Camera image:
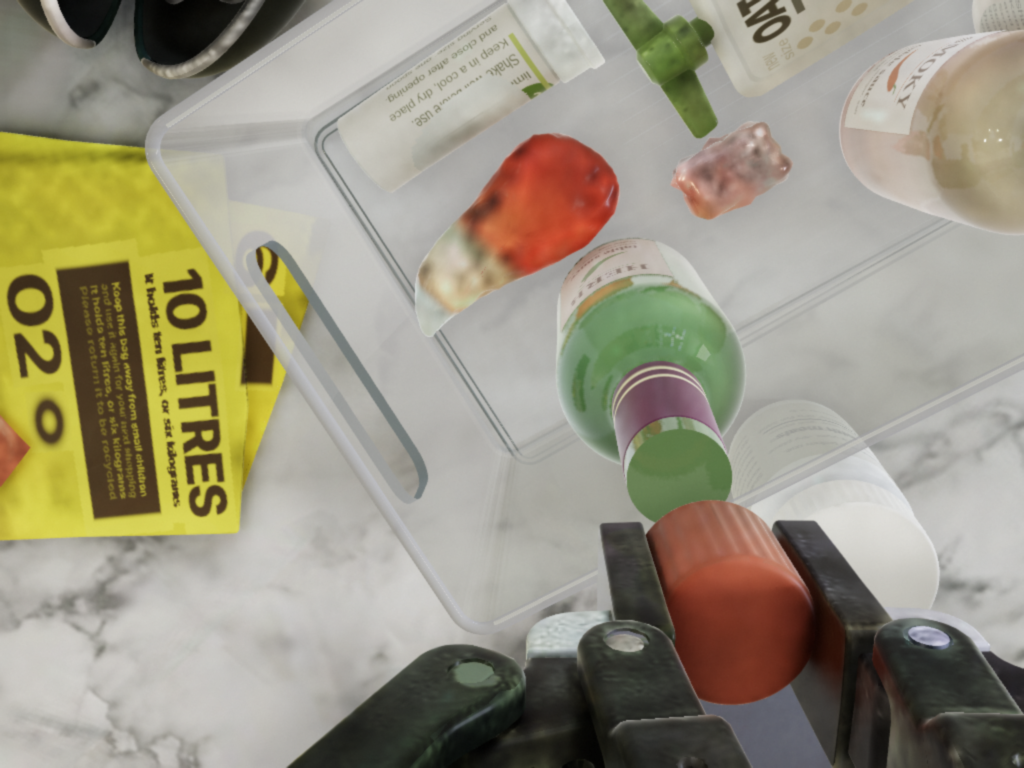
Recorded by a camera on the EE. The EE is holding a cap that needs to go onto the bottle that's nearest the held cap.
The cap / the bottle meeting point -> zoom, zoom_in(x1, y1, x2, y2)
zoom_in(470, 370, 850, 750)
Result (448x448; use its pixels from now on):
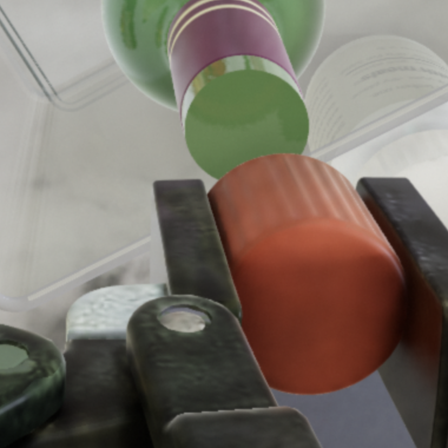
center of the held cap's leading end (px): x=279, y=234
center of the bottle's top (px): x=246, y=128
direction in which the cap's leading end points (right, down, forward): [0.00, -0.26, 0.97]
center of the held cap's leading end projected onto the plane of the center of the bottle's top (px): x=252, y=137
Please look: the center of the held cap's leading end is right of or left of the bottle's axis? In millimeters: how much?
0 mm
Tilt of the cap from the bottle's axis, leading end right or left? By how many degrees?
3.4° left
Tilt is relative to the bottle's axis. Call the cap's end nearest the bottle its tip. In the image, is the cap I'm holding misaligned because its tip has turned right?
No
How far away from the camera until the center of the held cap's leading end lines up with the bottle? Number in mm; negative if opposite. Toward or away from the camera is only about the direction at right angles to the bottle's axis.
-2
